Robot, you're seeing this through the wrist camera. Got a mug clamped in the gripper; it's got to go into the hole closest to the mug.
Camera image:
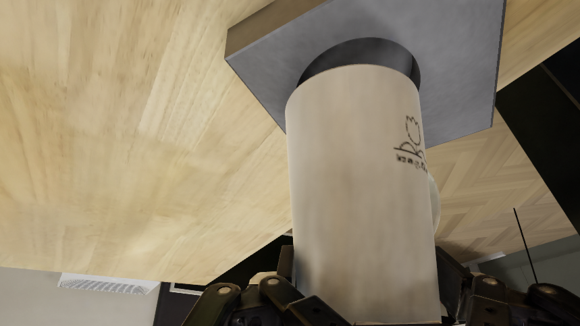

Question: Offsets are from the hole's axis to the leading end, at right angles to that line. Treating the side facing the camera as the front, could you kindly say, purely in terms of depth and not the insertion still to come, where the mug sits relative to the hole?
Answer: In front of it
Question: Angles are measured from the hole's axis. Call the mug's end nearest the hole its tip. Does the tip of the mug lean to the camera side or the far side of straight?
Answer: It leans to the camera side, by 11°.
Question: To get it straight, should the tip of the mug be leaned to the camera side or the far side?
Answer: Lean it 11° to the far side.
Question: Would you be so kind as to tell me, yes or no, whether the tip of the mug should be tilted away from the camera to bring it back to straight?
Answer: Yes
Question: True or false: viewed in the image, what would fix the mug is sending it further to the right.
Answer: True
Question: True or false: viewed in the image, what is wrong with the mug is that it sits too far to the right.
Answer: False
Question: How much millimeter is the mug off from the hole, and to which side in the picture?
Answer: 6.0 mm to the left
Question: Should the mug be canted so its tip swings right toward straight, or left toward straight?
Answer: Left
